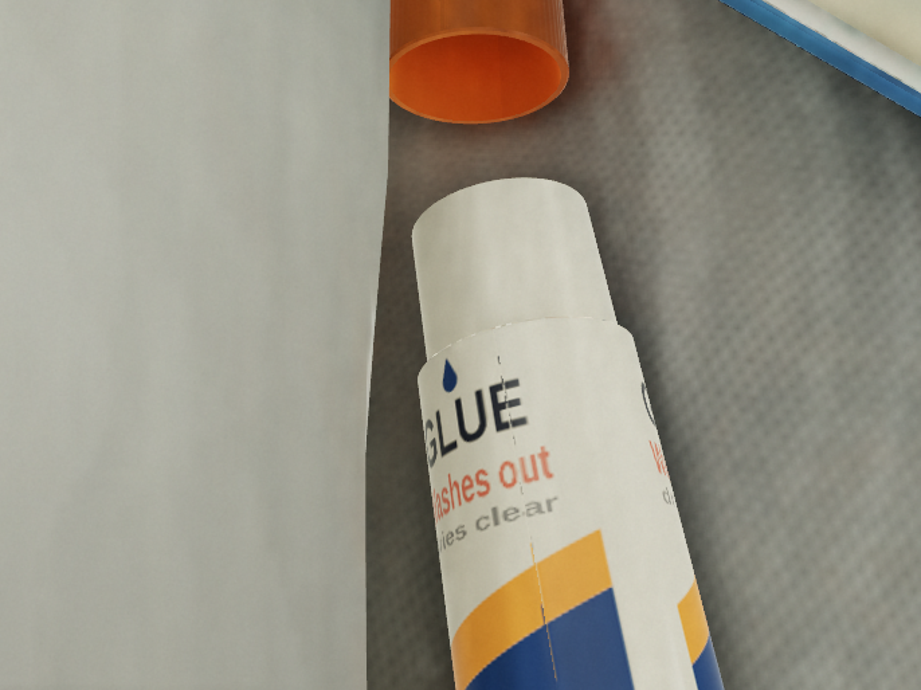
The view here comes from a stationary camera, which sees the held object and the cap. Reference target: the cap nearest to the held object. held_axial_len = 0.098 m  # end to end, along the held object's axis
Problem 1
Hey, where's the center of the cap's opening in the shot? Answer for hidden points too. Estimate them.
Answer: [475, 81]
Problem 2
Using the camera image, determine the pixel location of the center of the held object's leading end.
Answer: [500, 226]
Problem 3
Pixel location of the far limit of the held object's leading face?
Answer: [502, 266]
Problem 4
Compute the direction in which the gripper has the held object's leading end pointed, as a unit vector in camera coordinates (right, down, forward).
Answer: [-0.17, -0.83, 0.53]
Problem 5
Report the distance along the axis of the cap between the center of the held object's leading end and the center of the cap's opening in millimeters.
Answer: 22.5 mm
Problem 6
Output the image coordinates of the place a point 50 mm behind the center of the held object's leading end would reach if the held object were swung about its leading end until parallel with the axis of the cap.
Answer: [519, 652]
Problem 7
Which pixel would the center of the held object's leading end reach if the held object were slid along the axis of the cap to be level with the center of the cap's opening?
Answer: [493, 78]
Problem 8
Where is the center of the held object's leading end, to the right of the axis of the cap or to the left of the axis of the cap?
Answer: Right
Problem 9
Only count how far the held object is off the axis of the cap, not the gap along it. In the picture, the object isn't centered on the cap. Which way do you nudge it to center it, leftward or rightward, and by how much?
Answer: Leftward, 2.7 mm
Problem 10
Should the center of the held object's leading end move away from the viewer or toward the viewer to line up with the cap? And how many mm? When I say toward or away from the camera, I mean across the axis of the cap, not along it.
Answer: Away, 0.5 mm
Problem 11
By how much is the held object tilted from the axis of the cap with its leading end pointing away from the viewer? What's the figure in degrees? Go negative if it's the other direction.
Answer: 8
